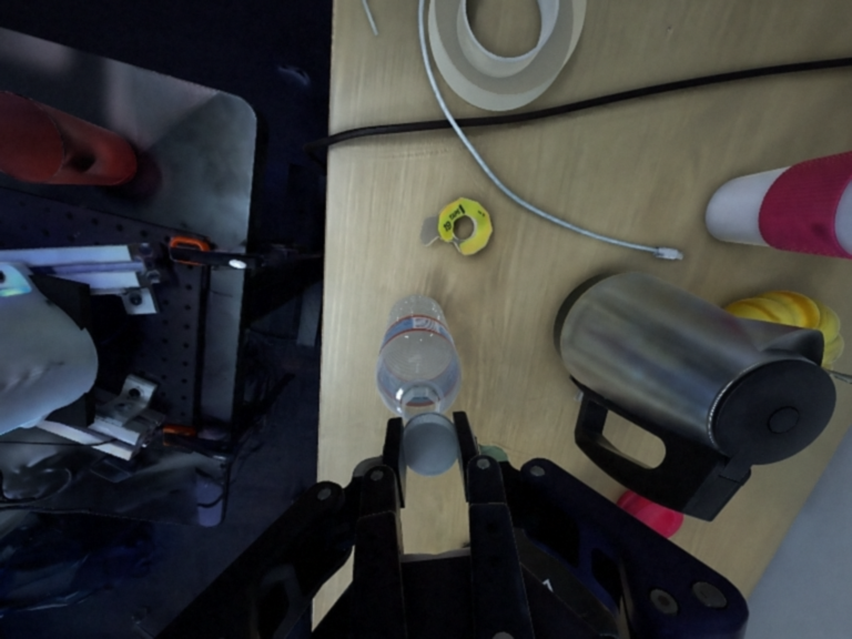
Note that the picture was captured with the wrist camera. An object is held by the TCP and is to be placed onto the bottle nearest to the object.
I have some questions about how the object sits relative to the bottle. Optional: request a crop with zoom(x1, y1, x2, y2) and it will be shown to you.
zoom(340, 350, 480, 490)
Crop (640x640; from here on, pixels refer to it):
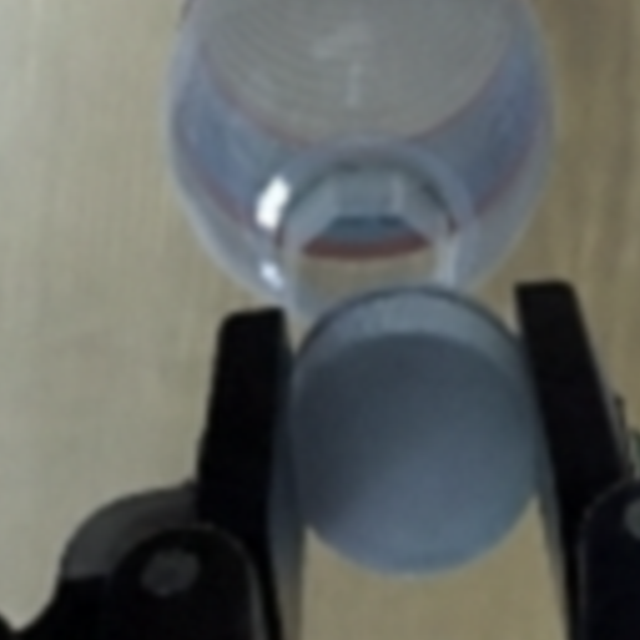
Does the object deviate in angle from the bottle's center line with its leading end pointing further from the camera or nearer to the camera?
further
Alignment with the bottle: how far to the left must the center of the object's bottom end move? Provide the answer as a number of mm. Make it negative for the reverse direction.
4.1
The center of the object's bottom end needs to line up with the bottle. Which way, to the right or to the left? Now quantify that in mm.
4.1 mm left
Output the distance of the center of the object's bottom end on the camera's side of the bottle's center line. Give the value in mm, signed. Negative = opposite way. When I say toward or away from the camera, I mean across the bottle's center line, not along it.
0.6
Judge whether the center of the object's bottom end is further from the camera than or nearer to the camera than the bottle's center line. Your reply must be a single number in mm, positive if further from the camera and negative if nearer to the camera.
-0.6
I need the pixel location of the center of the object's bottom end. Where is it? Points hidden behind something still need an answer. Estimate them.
[410, 403]
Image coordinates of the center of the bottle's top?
[368, 280]
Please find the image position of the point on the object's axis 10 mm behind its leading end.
[411, 445]
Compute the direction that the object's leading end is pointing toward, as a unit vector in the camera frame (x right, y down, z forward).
[-0.01, -0.07, 1.00]
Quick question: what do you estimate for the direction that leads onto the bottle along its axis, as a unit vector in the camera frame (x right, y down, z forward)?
[-0.04, -0.29, 0.96]
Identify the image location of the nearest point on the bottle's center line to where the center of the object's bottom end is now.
[374, 410]
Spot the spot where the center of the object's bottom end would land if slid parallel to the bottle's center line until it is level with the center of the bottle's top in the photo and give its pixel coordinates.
[399, 274]
